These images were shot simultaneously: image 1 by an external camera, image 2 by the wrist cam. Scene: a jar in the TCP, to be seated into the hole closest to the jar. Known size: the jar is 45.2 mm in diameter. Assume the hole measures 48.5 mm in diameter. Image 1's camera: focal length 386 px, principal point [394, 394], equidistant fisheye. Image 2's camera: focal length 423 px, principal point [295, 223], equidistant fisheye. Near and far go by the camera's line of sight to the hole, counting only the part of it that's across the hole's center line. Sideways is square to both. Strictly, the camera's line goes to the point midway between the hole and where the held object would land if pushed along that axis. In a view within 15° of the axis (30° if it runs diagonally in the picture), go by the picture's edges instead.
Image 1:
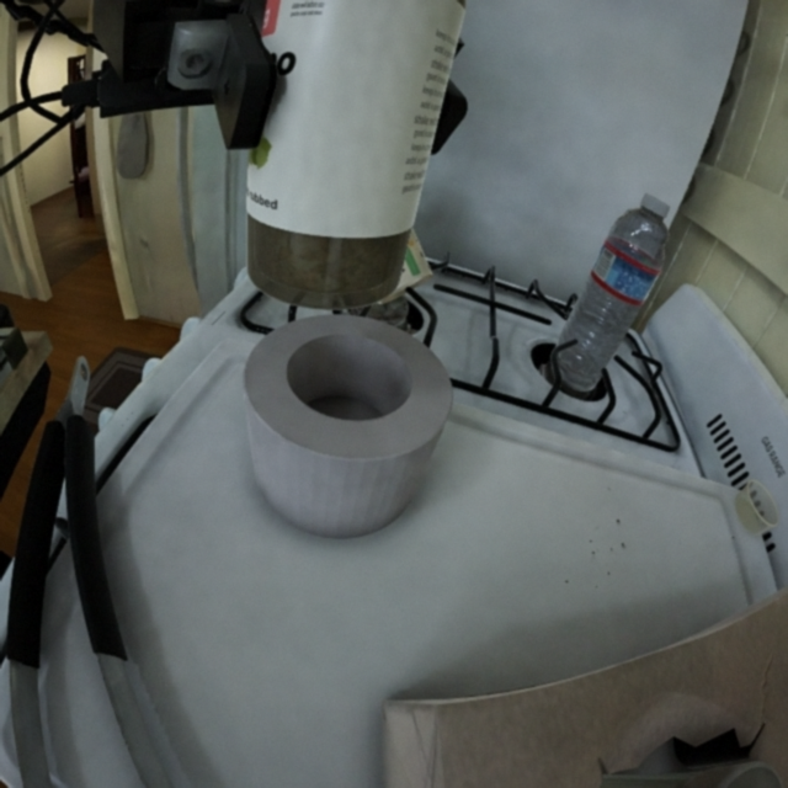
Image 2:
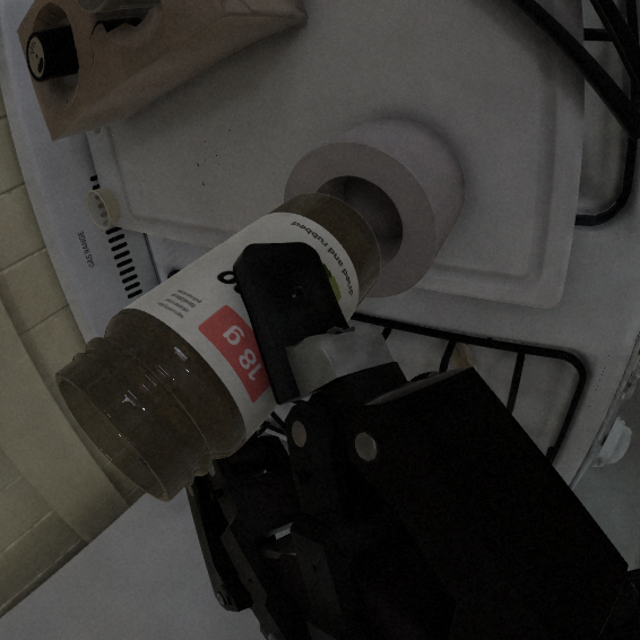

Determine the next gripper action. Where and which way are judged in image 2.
Shift the jar 15 mm away from the camera. Then push it straight in.

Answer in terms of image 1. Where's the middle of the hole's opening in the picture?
[350, 372]

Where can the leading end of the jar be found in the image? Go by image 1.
[323, 273]

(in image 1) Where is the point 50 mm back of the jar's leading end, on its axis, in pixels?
[347, 101]

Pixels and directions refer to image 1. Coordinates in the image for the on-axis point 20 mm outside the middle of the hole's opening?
[357, 329]

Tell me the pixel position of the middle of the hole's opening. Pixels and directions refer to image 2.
[354, 224]

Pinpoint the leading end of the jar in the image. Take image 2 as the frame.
[326, 248]

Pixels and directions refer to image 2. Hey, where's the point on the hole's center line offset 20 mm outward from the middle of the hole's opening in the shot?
[334, 242]

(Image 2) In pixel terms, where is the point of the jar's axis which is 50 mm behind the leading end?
[242, 324]

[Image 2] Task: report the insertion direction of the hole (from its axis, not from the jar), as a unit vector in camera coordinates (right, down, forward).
[0.54, -0.39, 0.75]

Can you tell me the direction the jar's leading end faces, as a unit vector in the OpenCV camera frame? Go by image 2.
[0.53, -0.40, 0.75]

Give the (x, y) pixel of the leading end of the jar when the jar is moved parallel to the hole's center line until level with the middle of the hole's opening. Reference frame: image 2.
[373, 205]

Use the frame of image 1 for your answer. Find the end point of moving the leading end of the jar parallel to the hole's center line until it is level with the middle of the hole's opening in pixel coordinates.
[313, 382]
